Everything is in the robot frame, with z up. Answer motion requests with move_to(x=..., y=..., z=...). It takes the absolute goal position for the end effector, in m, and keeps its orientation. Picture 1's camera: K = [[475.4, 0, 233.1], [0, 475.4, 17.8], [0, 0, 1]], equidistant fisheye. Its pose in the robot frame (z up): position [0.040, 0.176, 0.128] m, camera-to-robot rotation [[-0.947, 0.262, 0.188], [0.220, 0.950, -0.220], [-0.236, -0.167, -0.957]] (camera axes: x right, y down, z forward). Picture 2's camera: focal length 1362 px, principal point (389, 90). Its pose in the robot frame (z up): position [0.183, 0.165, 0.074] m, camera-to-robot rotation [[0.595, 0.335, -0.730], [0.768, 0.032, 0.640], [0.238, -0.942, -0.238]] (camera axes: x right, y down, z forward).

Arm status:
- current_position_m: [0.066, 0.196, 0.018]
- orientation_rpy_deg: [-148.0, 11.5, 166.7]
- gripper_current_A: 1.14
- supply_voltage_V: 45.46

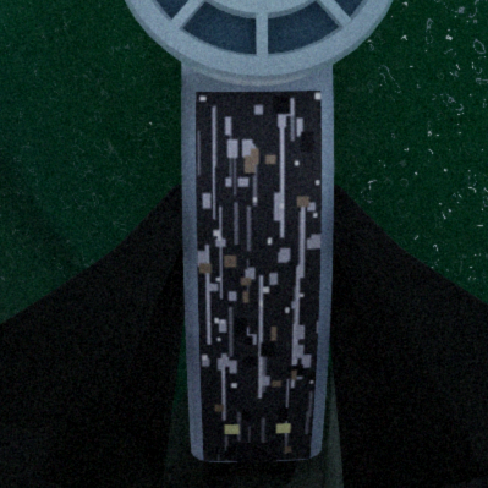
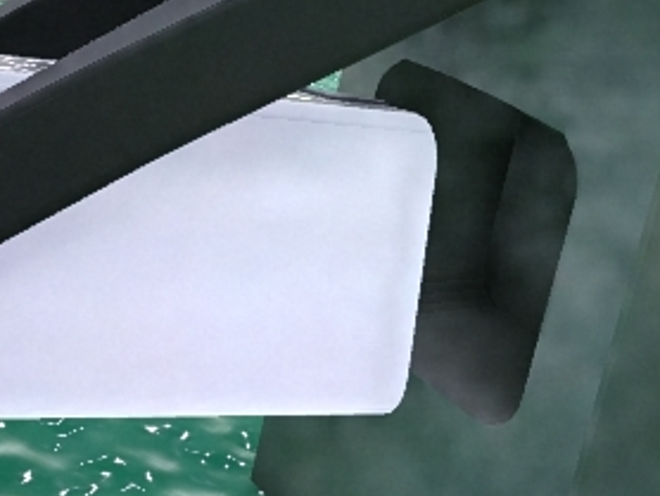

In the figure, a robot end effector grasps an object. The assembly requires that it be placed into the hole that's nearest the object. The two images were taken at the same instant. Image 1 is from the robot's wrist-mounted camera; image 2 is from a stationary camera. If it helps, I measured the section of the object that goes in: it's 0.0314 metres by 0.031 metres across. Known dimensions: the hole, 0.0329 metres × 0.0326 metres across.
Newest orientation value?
[-148.0, 11.5, 166.7]

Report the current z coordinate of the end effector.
0.018 m

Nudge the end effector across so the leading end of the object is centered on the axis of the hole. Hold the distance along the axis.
move_to(x=0.072, y=0.196, z=0.021)
